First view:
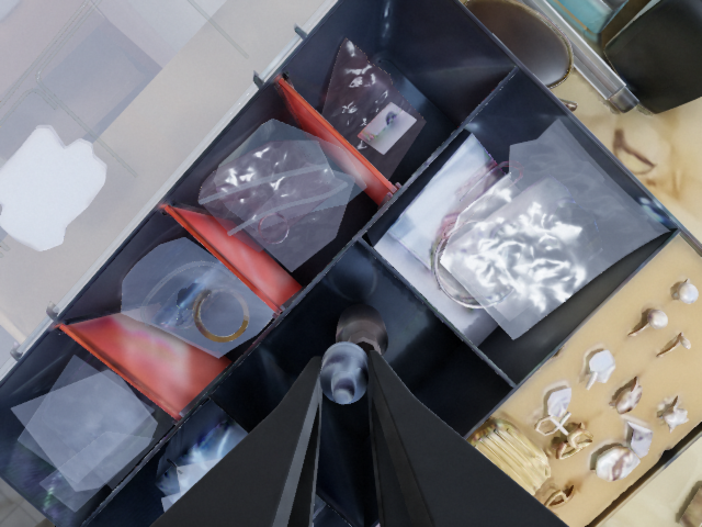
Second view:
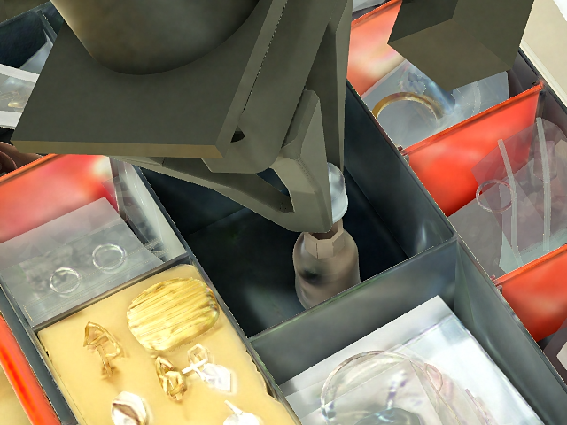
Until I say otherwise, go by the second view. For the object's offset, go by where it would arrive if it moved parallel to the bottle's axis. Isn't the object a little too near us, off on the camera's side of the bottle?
No
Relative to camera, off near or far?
Far
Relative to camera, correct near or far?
Near
